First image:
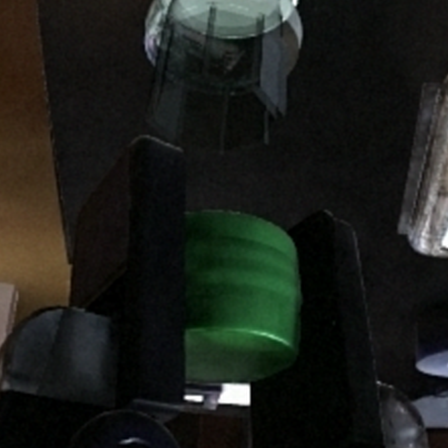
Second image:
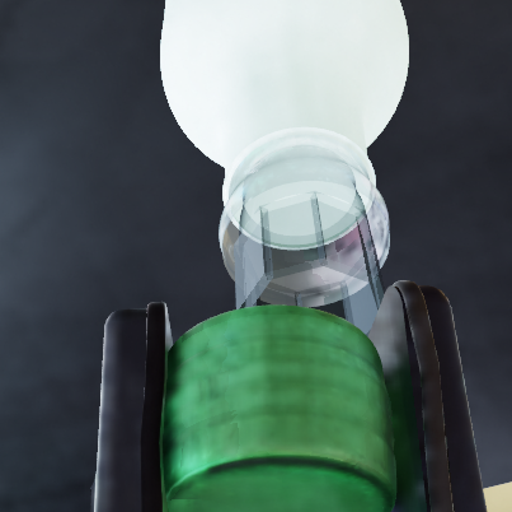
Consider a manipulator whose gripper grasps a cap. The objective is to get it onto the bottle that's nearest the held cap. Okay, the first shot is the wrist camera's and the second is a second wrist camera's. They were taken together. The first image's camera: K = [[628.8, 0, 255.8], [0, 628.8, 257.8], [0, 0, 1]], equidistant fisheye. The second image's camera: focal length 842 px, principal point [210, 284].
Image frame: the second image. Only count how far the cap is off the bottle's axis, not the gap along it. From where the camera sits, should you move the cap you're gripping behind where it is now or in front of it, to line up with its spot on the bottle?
Behind
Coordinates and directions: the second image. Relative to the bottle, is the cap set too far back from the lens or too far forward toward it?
Too far forward toward the lens, 9.5 mm.
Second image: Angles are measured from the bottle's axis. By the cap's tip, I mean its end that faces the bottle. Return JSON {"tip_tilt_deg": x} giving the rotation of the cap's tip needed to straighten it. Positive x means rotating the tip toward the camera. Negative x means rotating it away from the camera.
{"tip_tilt_deg": -6.3}
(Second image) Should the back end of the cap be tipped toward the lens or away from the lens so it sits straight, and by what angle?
Toward the lens, 6.3°
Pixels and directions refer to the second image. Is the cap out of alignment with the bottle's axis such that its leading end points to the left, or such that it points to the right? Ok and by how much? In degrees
Right, 0.9 deg
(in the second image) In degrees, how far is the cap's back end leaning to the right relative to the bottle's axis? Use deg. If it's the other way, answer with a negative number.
-0.9
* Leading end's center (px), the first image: [213, 251]
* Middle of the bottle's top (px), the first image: [214, 117]
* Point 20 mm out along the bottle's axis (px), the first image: [201, 239]
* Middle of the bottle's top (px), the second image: [313, 316]
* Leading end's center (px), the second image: [269, 369]
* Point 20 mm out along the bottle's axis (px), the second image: [329, 436]
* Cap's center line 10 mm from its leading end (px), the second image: [274, 446]
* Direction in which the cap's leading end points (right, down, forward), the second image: [0.00, -0.77, 0.64]
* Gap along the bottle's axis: 16.8 mm
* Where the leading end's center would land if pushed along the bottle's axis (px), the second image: [262, 270]
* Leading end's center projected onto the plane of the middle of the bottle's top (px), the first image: [222, 157]
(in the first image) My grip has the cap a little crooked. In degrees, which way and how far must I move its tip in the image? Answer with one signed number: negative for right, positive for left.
-3.3°
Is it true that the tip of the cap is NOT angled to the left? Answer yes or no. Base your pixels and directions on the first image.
no
